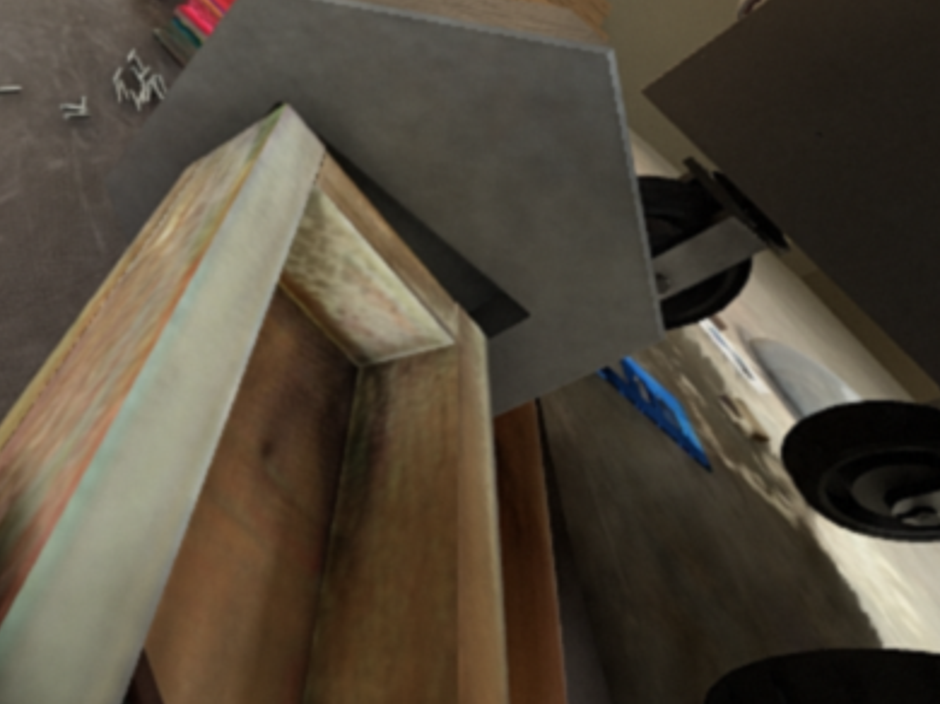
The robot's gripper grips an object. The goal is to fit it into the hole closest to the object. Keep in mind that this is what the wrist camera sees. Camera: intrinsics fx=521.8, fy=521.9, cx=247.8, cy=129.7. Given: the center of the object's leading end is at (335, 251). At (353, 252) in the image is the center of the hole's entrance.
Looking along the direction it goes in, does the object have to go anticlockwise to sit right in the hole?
Yes
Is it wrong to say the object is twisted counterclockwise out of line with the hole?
Yes
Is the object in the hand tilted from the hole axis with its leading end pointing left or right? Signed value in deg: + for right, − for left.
+1
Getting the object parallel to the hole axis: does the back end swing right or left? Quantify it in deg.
right, 1 degree
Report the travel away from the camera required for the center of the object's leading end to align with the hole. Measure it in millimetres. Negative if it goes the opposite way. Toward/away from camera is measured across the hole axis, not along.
+4.3
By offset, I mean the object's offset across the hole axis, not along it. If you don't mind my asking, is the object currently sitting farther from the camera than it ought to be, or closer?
closer
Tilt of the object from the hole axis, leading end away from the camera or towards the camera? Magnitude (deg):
towards, 7 degrees
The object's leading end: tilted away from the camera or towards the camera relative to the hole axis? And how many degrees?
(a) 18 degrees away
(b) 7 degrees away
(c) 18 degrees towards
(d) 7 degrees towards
d
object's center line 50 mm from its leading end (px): (286, 438)
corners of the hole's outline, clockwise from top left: (278, 99), (532, 315), (415, 379), (192, 195)
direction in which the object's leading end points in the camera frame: [0.32, -0.51, 0.80]
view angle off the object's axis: 45 degrees
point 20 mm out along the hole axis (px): (343, 302)
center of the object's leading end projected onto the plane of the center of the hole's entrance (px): (339, 235)
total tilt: 7 degrees
